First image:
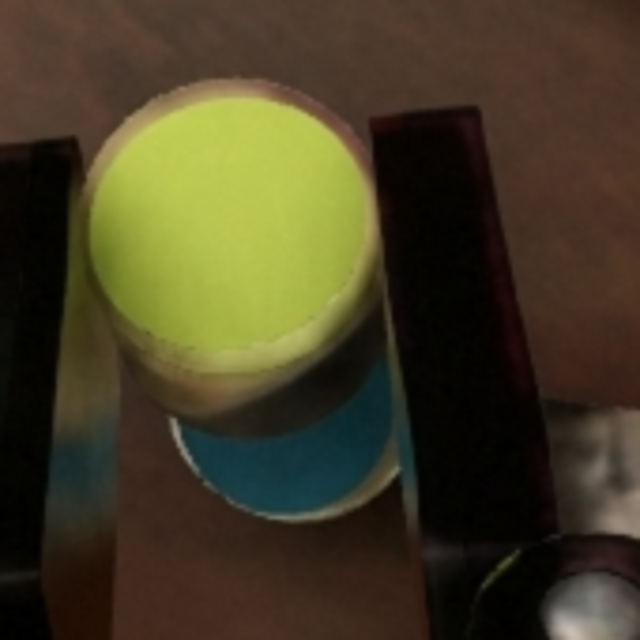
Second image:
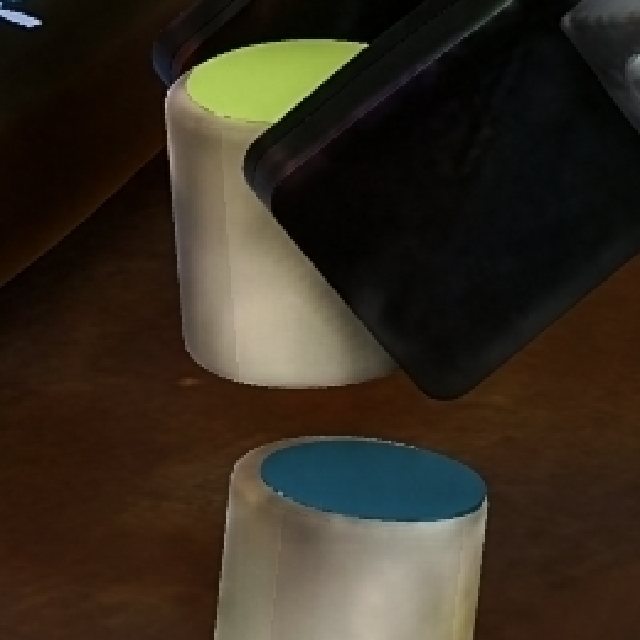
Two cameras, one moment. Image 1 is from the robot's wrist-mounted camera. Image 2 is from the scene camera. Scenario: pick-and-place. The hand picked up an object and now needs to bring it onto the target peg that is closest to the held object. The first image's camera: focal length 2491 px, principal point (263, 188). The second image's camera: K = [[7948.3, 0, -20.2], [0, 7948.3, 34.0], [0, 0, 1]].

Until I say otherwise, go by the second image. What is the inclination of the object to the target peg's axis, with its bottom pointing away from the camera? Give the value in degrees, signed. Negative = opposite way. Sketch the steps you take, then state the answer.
If it were straight, the object would be seen about 71° from end-on
It's seen about 68° from end-on
Its top leans 71 - 68 = 3° towards the camera, so its bottom points away from the camera
Final answer: 3

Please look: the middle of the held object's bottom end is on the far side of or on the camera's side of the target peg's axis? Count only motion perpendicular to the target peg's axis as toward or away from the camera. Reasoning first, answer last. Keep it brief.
Bottom at (316, 341), target peg at (360, 474)
Gap along the axis ≈ 10.7 mm
Pushed straight on, it lands at (301, 484)
Its miss has a component of 17.0 px towards the camera
Scale that way ≈ 4.91 px/mm
Offset = 17.0 / 4.91 = 3.5 mm
Final answer: Camera's side

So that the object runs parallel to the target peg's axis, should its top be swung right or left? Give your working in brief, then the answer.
Bottom at (316, 341)
10 mm back along its center line: (307, 207)
If it were straight, that would be at (330, 205)
The difference has a component of 23.5 px left
At about 14.47 px/mm, that's 23.5 / 14.47 = 1.6 mm
Its top leans asin(1.6 / 10) = 9° that way, so its bottom points right
Final answer: Right

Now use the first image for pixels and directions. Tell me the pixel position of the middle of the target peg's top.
(293, 388)

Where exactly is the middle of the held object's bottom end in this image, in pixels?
(252, 306)

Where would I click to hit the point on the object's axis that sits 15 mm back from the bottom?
(235, 240)

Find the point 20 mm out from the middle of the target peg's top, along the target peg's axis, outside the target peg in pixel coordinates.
(283, 368)

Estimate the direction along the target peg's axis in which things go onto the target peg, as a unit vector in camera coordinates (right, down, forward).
[0.04, 0.14, 0.99]

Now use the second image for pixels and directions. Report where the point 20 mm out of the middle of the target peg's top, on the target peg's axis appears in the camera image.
(389, 205)

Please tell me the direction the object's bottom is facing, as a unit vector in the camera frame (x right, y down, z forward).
[0.08, 0.94, 0.34]

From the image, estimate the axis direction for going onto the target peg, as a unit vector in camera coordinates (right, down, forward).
[-0.09, 0.95, 0.30]

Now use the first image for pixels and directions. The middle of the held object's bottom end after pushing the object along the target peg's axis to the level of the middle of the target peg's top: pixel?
(259, 321)
